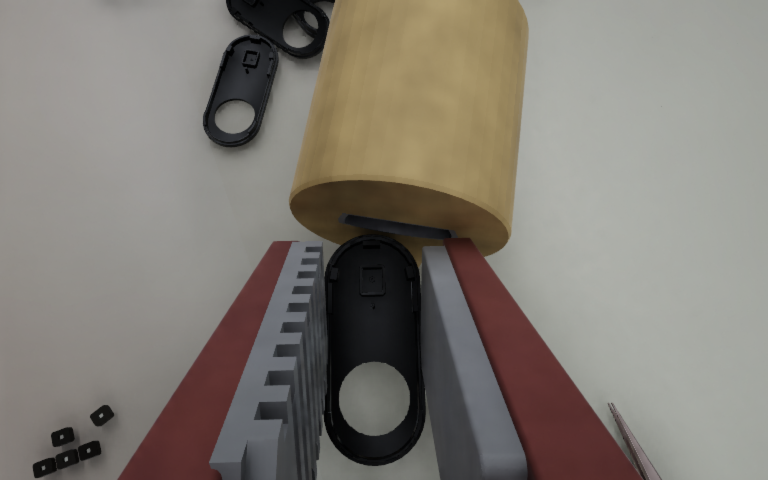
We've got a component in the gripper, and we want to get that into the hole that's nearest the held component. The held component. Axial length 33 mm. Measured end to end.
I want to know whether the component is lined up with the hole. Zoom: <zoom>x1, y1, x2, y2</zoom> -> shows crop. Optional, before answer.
<zoom>90, 30, 540, 480</zoom>
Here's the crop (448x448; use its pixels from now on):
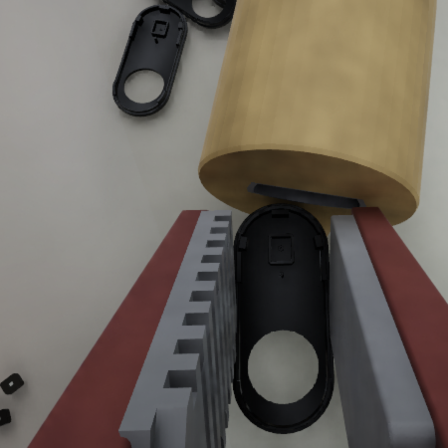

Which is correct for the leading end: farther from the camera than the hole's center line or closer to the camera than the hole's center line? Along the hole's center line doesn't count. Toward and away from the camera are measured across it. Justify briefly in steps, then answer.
Leading end at (280, 203), hole at (306, 197)
Gap along the axis ≈ 0.2 mm
Pushed straight in, it lands at (280, 201)
Its miss has a component of 8.6 px farther from the camera
Scale that way ≈ 2.2 px/mm
Offset = 8.6 / 2.2 = 3.9 mm
Answer: Farther

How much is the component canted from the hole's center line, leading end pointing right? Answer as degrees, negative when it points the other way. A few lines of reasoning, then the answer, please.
Leading end at (280, 203)
30 mm back along its center line: (283, 412)
If it were straight, that would be at (243, 411)
The difference has a component of 40.0 px right
At about 7.34 px/mm, that's 40.0 / 7.34 = 5.4 mm
Its back end leans asin(5.4 / 30) = 10° that way, so its leading end points left
Answer: -10

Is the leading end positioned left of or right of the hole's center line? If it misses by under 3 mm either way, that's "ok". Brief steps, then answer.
Leading end at (280, 203), hole at (306, 197)
Gap along the axis ≈ 0.2 mm
Pushed straight in, it lands at (280, 201)
Its miss has a component of 24.8 px left
Scale that way ≈ 6.72 px/mm
Offset = 24.8 / 6.72 = 3.7 mm
Answer: Left

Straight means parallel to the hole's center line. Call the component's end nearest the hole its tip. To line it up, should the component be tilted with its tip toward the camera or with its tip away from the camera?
Tilt it 3° with its tip away from the camera.

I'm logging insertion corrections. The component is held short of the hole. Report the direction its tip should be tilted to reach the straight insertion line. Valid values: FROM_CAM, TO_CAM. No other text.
FROM_CAM
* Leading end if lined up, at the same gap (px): (306, 198)
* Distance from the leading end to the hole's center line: 5.4 mm
